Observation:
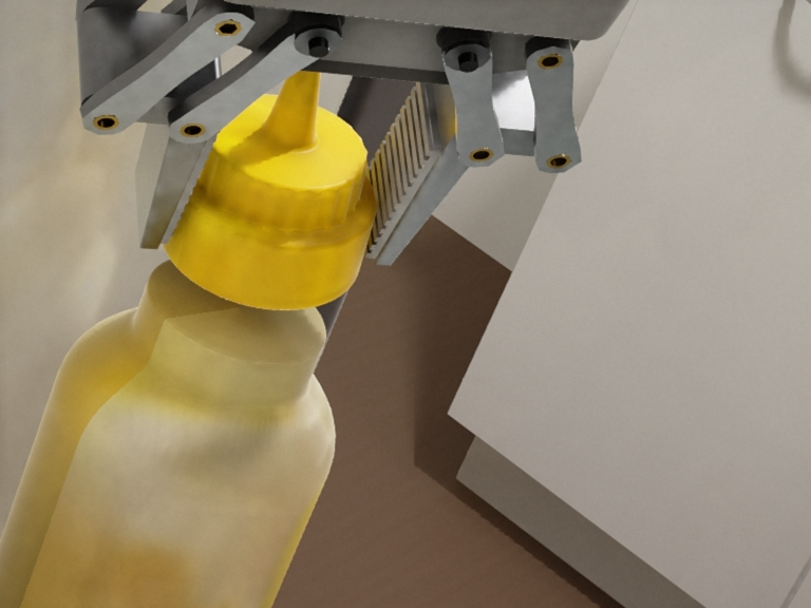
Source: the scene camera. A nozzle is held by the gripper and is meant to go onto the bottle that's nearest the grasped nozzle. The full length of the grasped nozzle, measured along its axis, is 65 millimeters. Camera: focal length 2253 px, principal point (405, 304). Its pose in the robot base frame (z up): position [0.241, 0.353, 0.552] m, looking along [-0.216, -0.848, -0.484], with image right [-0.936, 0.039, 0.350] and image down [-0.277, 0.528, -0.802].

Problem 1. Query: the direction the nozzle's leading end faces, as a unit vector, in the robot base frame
[-0.12, -0.11, -0.99]
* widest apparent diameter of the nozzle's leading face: 204 px
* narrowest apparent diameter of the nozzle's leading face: 120 px
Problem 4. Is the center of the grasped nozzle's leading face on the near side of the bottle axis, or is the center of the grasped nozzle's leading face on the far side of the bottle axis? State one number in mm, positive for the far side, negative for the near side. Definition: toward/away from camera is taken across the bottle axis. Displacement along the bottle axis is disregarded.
+4
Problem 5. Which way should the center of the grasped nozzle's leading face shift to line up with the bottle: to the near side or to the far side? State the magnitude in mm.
4 mm to the near side
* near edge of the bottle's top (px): (220, 353)
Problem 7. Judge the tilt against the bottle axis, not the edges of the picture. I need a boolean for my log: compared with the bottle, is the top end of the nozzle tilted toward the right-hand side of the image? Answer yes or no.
no
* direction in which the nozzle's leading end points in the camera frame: [-0.24, 0.77, 0.60]
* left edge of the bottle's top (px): (149, 272)
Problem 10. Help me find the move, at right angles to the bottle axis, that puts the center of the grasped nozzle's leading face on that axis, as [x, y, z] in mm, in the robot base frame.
[0.0, 4.0, 0.0]
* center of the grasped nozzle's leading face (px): (259, 245)
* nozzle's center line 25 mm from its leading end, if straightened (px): (290, 166)
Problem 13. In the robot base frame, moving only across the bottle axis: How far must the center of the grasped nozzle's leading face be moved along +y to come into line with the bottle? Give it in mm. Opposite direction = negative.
+4
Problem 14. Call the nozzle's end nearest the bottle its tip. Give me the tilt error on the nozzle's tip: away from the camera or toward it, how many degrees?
Away from the camera, 7°
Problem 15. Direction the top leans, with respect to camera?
Toward the camera.
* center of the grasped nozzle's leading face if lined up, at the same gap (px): (259, 253)
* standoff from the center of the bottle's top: 18 mm
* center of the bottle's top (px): (238, 307)
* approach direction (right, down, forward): [-0.35, 0.80, 0.48]
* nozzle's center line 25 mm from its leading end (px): (279, 168)
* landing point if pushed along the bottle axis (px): (238, 299)
